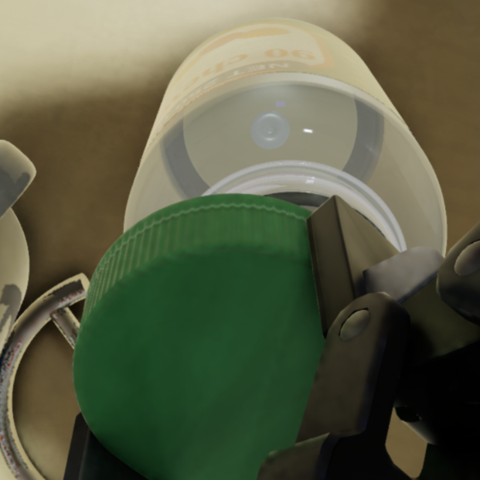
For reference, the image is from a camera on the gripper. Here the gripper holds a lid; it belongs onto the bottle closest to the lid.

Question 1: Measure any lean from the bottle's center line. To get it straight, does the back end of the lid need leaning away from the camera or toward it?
Toward the camera

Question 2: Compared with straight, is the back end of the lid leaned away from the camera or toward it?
Away from the camera

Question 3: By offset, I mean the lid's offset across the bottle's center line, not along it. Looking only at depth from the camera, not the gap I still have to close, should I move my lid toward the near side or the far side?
Toward the far side.

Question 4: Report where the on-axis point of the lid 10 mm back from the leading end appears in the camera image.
(232, 356)

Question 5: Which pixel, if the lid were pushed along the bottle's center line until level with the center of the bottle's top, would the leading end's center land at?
(233, 291)

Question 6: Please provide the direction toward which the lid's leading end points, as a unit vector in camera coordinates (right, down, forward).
[0.05, -0.54, 0.84]

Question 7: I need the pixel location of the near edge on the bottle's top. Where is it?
(285, 189)

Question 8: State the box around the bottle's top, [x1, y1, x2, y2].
[175, 189, 405, 398]

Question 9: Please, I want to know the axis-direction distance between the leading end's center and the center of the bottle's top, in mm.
17.2 mm

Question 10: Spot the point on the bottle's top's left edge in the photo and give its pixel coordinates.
(175, 304)

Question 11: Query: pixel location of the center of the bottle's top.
(289, 299)

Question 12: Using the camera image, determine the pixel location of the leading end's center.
(232, 326)
